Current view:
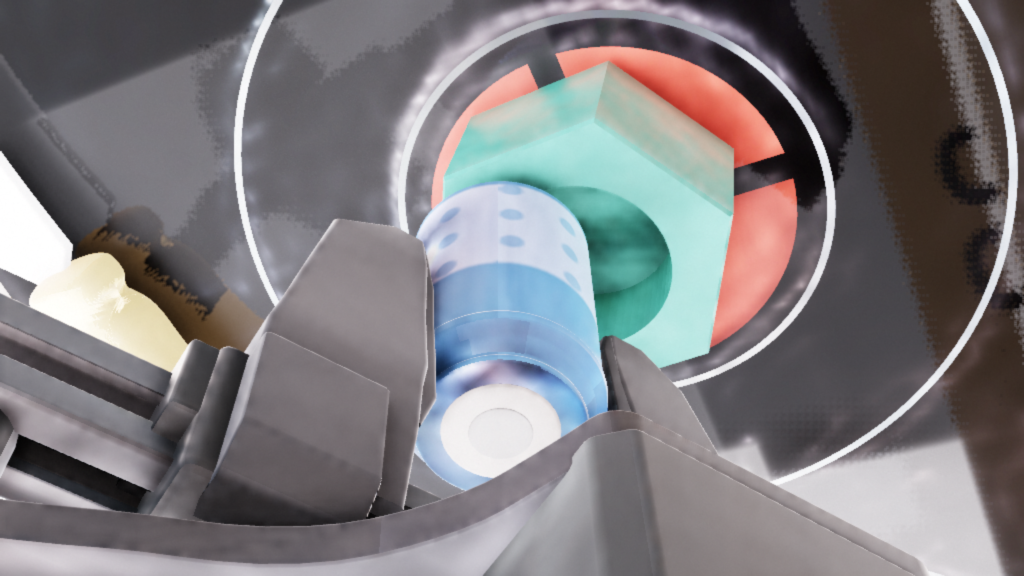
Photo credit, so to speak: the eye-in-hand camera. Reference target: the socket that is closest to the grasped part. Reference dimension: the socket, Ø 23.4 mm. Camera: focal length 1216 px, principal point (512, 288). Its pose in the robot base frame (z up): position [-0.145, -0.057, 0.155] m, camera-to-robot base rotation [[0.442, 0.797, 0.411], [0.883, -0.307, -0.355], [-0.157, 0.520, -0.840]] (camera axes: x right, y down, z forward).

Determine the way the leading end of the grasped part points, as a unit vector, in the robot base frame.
[-0.08, -0.14, -0.99]
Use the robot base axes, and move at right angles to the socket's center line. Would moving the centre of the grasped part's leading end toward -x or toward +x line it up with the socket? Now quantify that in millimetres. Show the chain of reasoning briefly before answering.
Move to the right ≈ 9.9 mm, along [0.63, 0.78, 0.00]
Move further from the camera ≈ 0.7 mm, along [0.78, -0.63, 0.00]
x: 9.9 × 0.63 + 0.7 × 0.78 = 6.8 mm
=> 6.8 mm +x
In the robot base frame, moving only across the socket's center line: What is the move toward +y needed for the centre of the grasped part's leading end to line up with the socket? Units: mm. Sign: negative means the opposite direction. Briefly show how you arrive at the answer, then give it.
Move to the right ≈ 9.9 mm, along [0.63, 0.78, 0.00]
Move further from the camera ≈ 0.7 mm, along [0.78, -0.63, 0.00]
y: 9.9 × 0.78 + 0.7 × -0.63 = 7.3 mm
=> 7.3
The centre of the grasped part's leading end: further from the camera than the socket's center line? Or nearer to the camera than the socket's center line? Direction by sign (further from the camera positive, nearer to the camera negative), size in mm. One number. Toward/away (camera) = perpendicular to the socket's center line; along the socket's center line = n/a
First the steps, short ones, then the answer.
Leading end at (500, 255), socket at (578, 269)
Gap along the axis ≈ 2.7 mm
Pushed straight in, it lands at (504, 244)
Its miss has a component of 4.4 px nearer to the camera
Scale that way ≈ 6.81 px/mm
Offset = 4.4 / 6.81 = 0.6 mm
=> -0.6
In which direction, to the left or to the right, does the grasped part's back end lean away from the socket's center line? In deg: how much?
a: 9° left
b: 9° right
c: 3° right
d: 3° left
b
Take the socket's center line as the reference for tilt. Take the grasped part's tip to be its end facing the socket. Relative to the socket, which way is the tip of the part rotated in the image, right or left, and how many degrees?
Left, 9 degrees
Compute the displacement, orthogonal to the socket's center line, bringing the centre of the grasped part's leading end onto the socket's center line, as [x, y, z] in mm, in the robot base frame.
[6.7, 7.2, 0.0]
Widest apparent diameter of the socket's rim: 186 px
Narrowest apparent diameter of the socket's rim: 158 px
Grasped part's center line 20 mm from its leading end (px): (500, 348)
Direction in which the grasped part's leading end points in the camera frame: [-0.01, -0.54, 0.84]
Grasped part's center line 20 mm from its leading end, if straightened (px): (471, 345)
